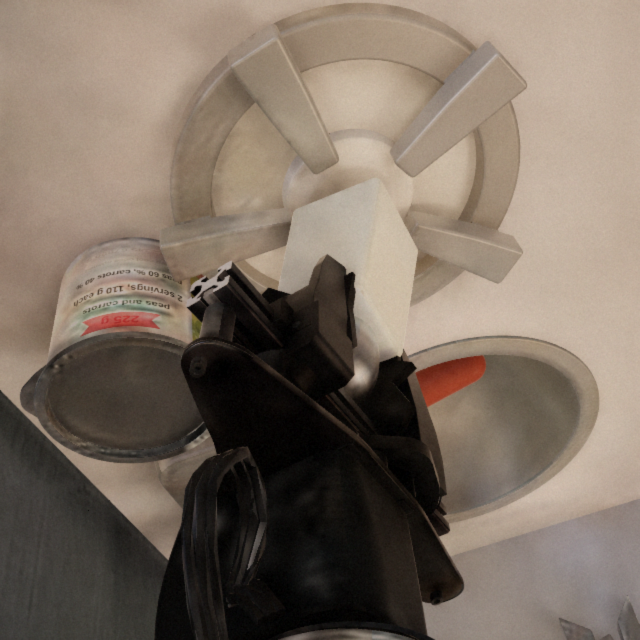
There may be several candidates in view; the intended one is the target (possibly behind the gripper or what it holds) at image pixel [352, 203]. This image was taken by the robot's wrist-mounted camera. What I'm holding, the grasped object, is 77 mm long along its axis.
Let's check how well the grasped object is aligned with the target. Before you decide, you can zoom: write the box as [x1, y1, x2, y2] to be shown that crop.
[230, 70, 460, 300]
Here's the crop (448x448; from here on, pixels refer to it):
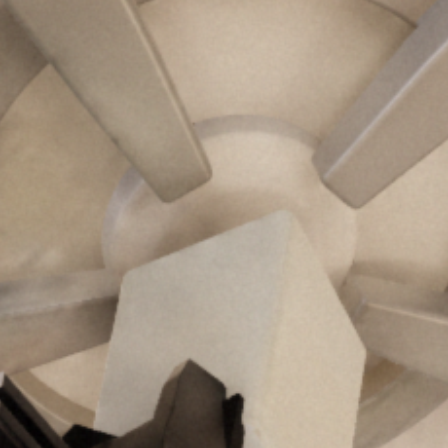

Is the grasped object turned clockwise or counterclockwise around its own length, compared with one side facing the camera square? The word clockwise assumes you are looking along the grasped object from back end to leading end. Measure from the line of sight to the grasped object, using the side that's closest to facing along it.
counterclockwise

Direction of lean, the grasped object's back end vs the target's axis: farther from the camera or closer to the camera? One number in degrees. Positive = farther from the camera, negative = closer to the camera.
-6

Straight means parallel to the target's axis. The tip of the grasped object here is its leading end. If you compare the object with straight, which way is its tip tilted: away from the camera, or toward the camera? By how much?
Away from the camera, 6 degrees

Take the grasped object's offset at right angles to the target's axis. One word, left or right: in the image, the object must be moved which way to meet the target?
right
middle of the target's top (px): (239, 260)
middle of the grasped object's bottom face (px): (245, 315)
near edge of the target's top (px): (211, 182)
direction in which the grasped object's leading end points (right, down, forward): [0.14, -0.65, 0.75]
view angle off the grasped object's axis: 34°
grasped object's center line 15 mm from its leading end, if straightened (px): (263, 365)
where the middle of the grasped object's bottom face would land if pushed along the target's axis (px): (225, 258)
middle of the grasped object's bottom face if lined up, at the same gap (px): (259, 316)
